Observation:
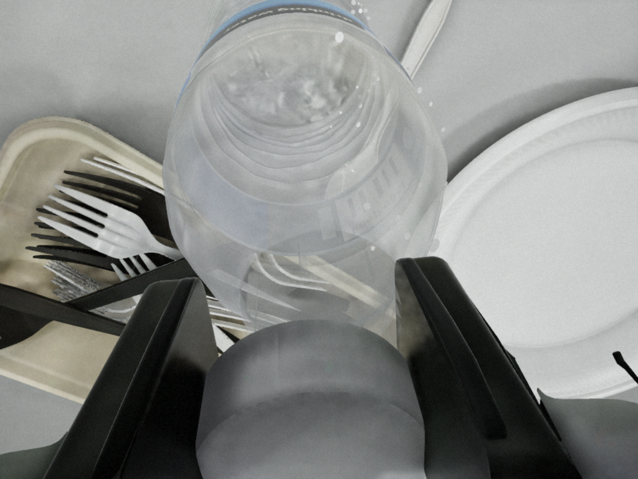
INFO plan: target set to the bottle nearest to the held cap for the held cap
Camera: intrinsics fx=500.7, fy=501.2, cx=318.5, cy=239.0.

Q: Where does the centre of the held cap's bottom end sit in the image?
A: (308, 394)

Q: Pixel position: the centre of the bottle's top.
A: (326, 340)

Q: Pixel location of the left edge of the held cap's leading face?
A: (203, 406)

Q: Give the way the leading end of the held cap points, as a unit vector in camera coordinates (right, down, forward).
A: [-0.08, -0.55, 0.83]

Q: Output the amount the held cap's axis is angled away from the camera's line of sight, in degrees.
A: 50

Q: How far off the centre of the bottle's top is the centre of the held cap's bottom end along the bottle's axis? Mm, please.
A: 2.6 mm

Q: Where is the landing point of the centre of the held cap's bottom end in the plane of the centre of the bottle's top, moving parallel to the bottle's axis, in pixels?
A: (307, 380)

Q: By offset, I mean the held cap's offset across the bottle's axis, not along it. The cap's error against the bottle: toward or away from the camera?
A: Away

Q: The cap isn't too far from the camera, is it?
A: Yes, it is.
